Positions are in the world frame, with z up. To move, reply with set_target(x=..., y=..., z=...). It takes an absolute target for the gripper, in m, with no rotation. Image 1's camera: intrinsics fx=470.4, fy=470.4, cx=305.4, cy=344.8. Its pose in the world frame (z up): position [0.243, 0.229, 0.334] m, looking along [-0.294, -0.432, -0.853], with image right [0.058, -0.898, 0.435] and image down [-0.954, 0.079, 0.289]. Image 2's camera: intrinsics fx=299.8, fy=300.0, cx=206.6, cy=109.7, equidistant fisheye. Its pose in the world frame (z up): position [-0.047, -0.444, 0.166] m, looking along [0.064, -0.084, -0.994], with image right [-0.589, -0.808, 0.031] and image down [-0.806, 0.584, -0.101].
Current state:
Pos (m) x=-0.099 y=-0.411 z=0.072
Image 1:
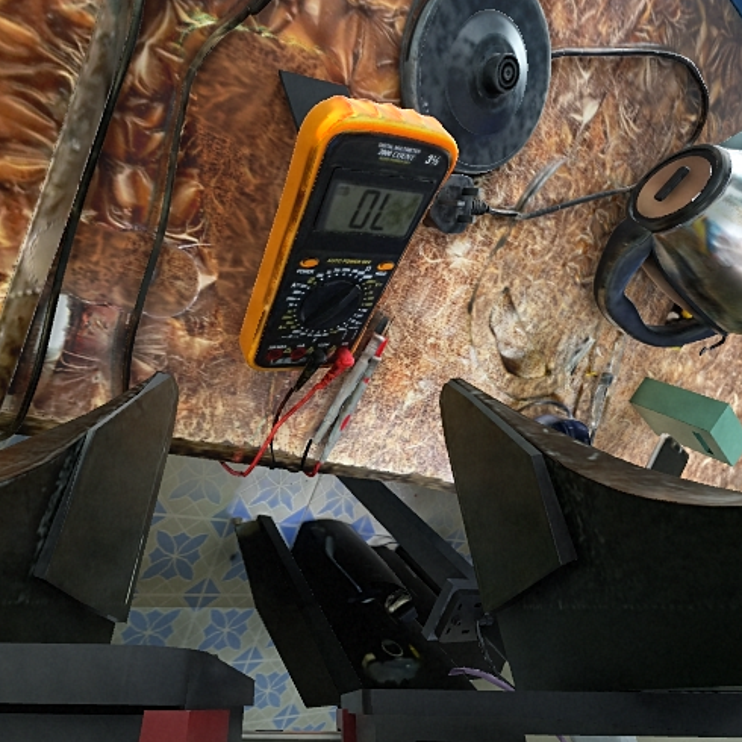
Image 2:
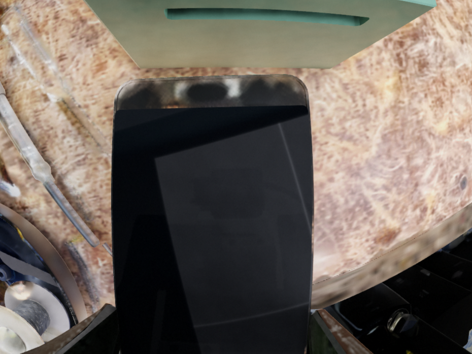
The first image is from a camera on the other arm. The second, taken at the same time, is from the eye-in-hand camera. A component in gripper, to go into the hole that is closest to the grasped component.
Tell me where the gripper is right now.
x=-0.099 y=-0.411 z=0.072
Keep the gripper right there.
set_target(x=-0.099, y=-0.411, z=0.072)
